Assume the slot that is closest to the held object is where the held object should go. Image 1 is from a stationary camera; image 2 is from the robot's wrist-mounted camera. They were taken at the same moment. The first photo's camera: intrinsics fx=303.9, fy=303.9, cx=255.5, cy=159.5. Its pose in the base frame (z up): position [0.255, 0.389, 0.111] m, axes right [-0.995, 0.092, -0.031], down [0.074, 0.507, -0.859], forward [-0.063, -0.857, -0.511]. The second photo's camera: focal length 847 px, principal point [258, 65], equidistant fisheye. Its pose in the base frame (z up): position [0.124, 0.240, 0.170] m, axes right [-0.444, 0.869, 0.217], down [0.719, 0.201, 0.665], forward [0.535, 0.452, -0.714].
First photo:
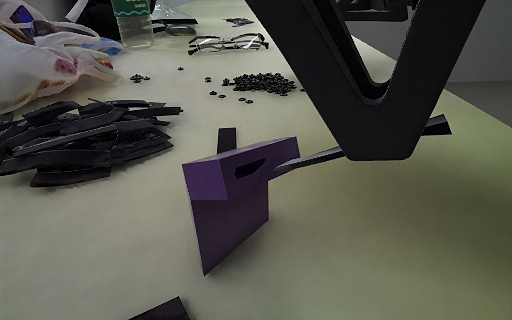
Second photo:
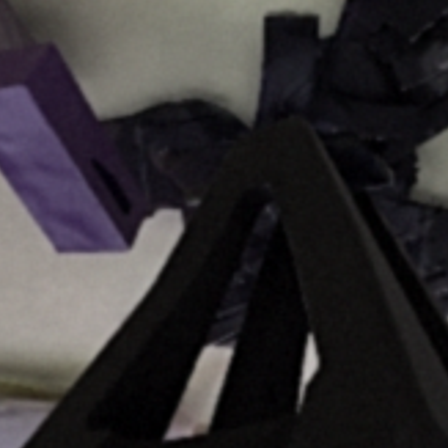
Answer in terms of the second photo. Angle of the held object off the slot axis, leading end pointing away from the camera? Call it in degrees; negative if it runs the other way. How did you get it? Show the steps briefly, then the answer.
If it were straight, the held object would be seen about 60° from end-on
It's seen about 50° from end-on
Its rear end leans 60 - 50 = 10° towards the camera, so its leading end points away from the camera
Answer: 10
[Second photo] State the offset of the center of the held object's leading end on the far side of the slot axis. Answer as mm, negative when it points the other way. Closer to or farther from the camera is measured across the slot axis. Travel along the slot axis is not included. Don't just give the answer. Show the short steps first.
The second photo: leading end at [167, 178], slot at [111, 183]
The first photo: leading end at [281, 166], slot at [251, 168]
Let g be the gap along the axis, d the offset away from the second photo's camera, and s the offset downward in the second photo
s ≈ 0.0 mm
In the second photo it looks 11.5 mm out along the axis: 0.83 g + 0.55 d = 11.5
In the first photo it looks 9.8 mm out along the axis: 0.74 g - 0.36 d - 0.57 s = 9.8
Solving: g = 13.5 mm, d = 0.5 mm
Answer: 0.5
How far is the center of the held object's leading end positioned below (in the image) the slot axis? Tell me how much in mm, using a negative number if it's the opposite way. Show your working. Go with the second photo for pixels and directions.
Leading end at [167, 178], slot at [111, 183]
Gap along the axis ≈ 13.5 mm
Pushed straight in, it lands at [113, 183]
Its miss has a component of 0.2 px up in the image
Scale that way ≈ 4.71 px/mm
Offset = 0.2 / 4.71 = 0.0 mm
Answer: 0.0
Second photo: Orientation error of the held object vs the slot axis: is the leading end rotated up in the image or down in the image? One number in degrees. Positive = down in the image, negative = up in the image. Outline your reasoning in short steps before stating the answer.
Leading end at [167, 178]
30 mm back along its center line: [292, 169]
If it were straight, that would be at [304, 167]
The difference has a component of 0.8 px down in the image
At about 5.33 px/mm, that's 0.8 / 5.33 = 0.2 mm
Its rear end leans asin(0.2 / 30) = 0° that way
Answer: 0
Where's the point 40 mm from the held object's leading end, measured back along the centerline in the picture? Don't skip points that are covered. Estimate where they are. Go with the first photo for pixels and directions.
[413, 130]
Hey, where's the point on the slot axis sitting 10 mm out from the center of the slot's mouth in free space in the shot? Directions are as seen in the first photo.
[273, 166]
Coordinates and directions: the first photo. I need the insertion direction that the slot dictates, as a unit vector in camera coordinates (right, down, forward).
[-0.75, 0.09, 0.66]
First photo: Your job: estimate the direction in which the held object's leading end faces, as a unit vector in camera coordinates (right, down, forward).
[-0.78, 0.24, 0.58]
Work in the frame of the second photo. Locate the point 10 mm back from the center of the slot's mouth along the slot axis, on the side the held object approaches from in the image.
[151, 180]
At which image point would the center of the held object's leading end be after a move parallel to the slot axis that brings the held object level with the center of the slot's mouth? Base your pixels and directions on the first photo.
[251, 169]
